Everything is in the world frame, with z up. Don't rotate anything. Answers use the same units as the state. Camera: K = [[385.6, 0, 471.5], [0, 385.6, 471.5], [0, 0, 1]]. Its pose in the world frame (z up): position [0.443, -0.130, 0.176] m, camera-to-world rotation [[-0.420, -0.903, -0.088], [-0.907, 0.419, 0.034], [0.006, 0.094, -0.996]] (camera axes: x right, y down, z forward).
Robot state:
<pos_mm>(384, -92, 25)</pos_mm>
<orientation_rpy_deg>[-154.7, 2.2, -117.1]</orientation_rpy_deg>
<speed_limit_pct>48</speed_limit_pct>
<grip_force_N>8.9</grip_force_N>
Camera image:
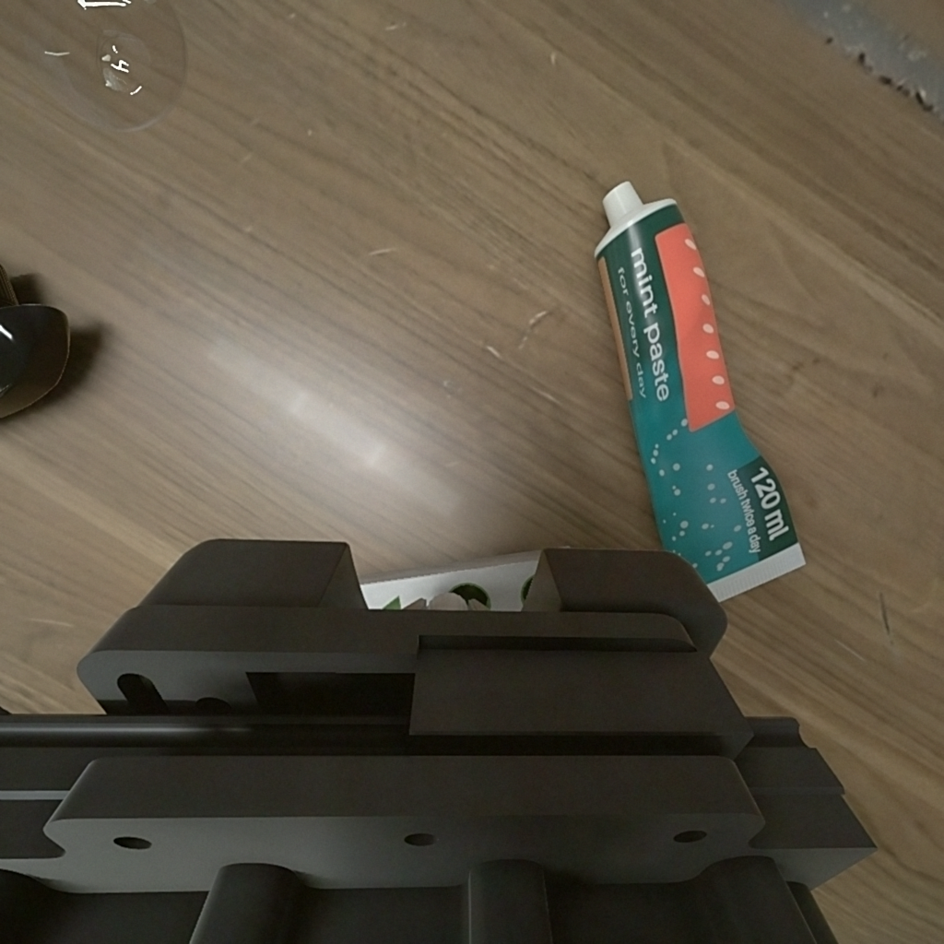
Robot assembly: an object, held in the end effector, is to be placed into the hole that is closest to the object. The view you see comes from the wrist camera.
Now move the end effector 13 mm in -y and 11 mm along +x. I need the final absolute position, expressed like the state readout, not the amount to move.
(395, -105, 25)
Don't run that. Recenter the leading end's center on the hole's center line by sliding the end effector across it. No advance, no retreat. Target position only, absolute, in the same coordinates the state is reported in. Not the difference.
(379, -99, 25)
